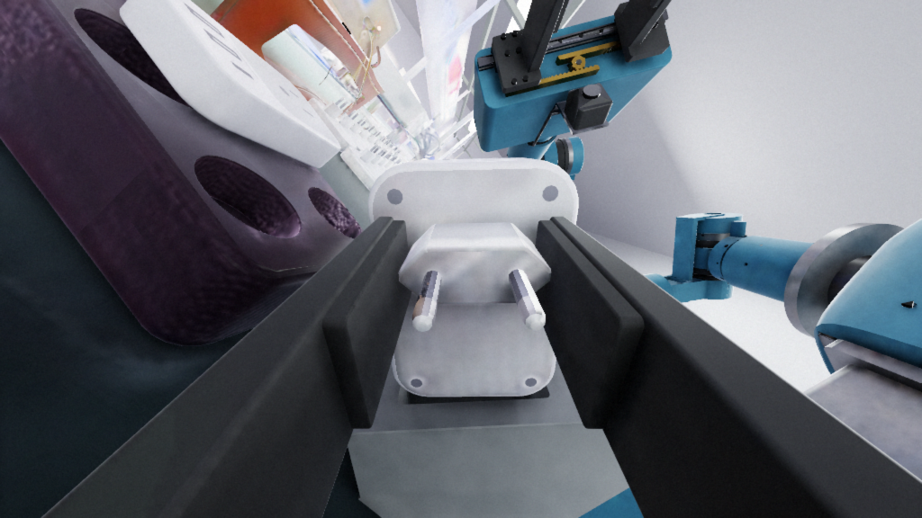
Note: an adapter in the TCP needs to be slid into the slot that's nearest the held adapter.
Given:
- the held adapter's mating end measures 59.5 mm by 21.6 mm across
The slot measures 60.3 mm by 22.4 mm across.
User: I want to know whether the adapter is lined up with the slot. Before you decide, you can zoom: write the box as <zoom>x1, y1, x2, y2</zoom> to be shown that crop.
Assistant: <zoom>310, 50, 690, 430</zoom>
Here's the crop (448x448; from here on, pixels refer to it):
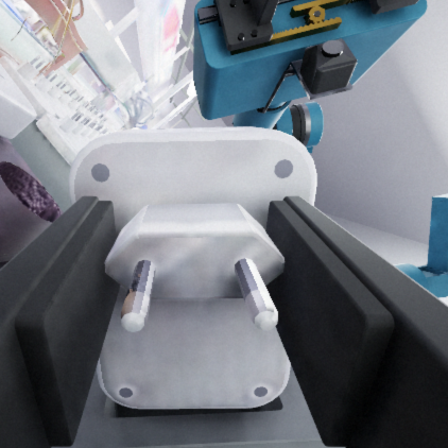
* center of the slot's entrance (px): x=191, y=387
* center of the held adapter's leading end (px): x=192, y=386
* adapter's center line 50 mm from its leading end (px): x=191, y=256
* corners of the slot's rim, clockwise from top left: x=112, y=367, x=264, y=361, x=285, y=410, x=102, y=418
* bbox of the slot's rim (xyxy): [102, 361, 285, 418]
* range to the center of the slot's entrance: 12.6 cm
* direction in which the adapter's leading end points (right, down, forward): [0.02, 0.92, 0.38]
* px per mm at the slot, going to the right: 2.8
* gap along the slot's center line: 2.6 mm
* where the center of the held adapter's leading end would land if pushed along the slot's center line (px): x=192, y=391
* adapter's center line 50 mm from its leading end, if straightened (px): x=195, y=257
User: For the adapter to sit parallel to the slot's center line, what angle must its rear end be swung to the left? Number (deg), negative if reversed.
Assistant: -1.4
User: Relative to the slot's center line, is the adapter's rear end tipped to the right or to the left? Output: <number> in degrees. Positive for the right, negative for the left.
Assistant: -1.4
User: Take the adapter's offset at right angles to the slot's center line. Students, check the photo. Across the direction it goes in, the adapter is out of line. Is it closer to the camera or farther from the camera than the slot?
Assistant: Closer
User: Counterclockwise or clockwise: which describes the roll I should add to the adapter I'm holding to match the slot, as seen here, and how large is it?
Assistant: Counterclockwise, 3.7°.
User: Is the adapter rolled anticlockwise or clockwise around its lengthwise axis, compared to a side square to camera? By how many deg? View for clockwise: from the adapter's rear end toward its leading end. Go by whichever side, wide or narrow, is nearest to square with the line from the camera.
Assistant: anticlockwise, 1.3 deg
